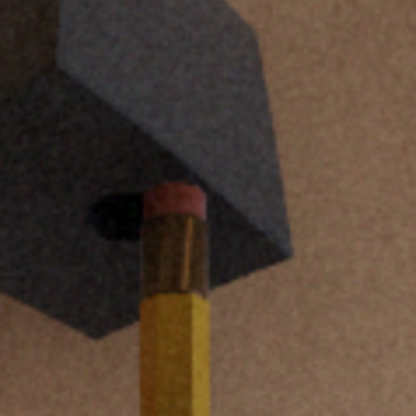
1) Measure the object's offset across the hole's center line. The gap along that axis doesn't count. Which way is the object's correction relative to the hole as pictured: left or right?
Left
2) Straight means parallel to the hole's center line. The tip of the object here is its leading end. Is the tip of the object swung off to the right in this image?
Yes.
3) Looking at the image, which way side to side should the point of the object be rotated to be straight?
Left
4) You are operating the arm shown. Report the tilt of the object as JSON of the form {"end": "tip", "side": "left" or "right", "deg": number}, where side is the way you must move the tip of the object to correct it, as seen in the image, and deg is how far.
{"end": "tip", "side": "left", "deg": 3}
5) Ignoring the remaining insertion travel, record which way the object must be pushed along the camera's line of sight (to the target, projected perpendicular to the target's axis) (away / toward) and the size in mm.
Away, 9.3 mm
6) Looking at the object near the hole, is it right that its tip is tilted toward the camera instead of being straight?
Yes
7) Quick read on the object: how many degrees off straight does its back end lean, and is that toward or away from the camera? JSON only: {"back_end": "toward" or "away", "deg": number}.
{"back_end": "away", "deg": 20}
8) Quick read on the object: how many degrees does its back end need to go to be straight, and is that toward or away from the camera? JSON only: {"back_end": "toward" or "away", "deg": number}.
{"back_end": "toward", "deg": 20}
